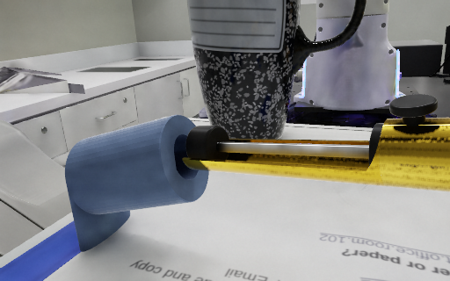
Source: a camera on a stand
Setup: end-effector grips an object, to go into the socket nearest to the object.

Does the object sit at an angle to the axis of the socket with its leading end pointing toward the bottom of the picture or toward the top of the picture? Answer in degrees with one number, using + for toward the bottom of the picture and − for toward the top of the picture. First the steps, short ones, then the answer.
Leading end at [196, 148]
50 mm back along its center line: [317, 152]
If it were straight, that would be at [324, 121]
The difference has a component of 28.3 px toward the bottom of the picture
At about 3.11 px/mm, that's 28.3 / 3.11 = 9.1 mm
Its back end leans asin(9.1 / 50) = 10° that way, so its leading end points toward the top of the picture
So: -10
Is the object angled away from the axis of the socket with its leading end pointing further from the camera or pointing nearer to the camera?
Further
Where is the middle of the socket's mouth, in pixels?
[187, 157]
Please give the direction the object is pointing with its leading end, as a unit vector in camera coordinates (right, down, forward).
[-0.79, -0.01, 0.61]
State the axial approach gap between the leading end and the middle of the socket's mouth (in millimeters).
6.2 mm
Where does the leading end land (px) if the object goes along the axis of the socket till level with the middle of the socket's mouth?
[183, 150]
